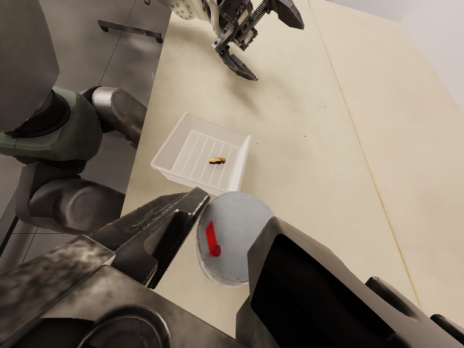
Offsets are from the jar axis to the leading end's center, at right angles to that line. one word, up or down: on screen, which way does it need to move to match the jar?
down
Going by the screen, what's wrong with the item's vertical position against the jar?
It's high
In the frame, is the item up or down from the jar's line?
It's up from the line in the frame.
